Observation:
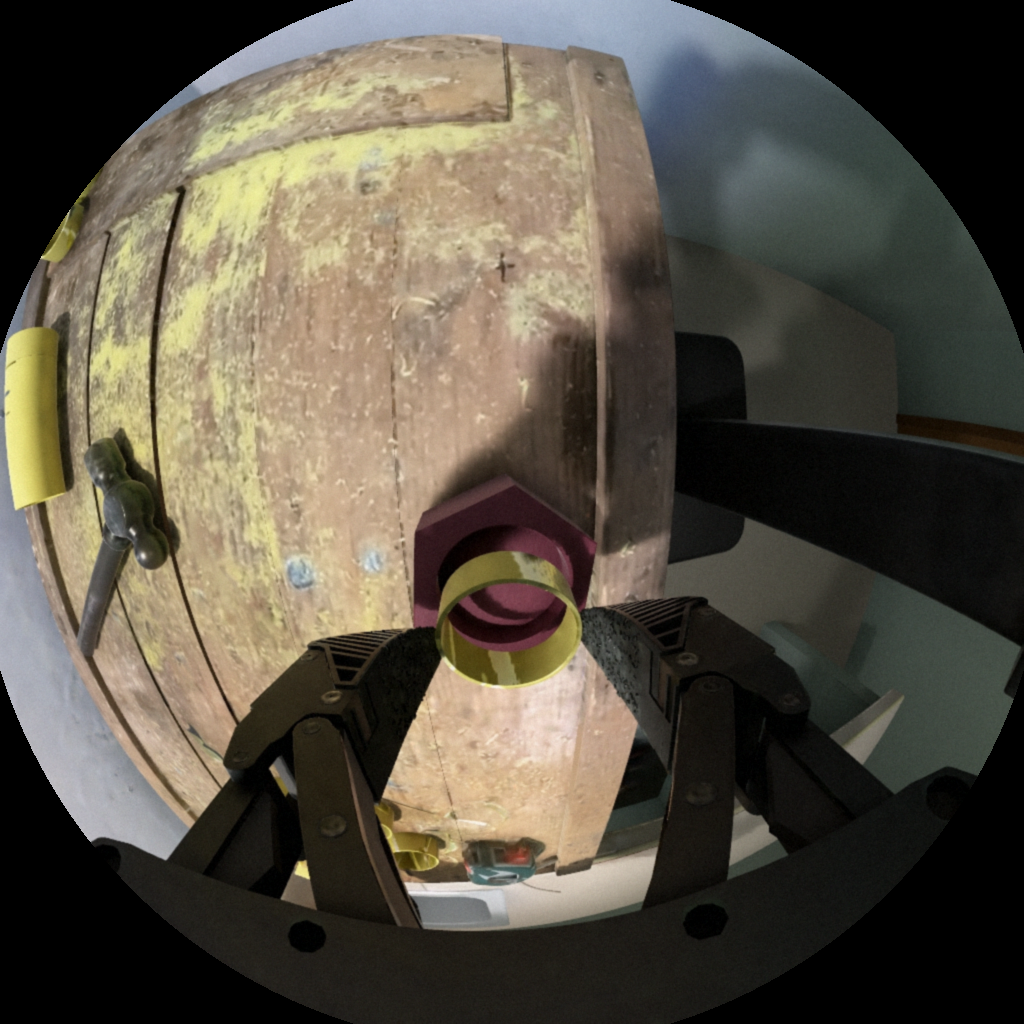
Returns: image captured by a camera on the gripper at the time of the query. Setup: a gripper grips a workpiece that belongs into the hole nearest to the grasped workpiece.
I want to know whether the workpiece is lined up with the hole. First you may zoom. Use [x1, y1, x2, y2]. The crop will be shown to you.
[400, 450, 670, 720]
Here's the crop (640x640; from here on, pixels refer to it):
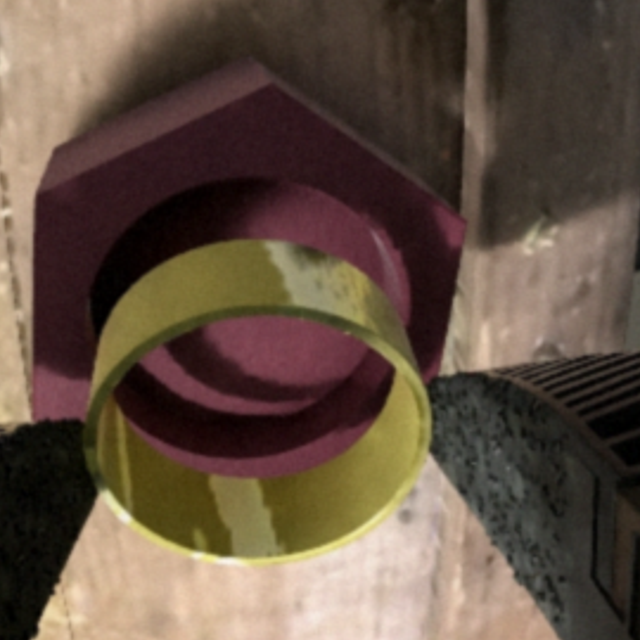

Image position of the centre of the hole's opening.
(247,328)

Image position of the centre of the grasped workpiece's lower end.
(253,372)

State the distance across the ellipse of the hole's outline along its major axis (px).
317

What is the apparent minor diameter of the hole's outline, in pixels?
278

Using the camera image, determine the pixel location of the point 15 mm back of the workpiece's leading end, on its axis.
(258,429)

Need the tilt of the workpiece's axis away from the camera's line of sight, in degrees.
36

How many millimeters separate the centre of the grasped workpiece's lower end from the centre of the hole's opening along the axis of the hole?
12 mm

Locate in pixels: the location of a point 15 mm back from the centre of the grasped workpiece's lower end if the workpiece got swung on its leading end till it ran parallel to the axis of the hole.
(266,418)

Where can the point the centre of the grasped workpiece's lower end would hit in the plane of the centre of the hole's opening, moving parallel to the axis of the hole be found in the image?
(245,340)

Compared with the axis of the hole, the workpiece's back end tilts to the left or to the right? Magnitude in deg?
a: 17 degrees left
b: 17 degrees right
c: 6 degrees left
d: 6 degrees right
c

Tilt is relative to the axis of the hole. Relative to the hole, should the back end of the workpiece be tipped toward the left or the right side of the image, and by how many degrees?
Toward the right side, 6 degrees

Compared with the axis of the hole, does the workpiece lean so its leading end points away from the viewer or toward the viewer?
Toward

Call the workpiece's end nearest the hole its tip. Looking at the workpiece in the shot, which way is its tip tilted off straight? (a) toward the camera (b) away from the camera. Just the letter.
a

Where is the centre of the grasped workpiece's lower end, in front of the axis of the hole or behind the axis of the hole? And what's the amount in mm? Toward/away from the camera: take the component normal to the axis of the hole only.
2 mm behind

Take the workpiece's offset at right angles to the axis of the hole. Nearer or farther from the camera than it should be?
farther

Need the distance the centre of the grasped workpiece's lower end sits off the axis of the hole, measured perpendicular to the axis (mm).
2
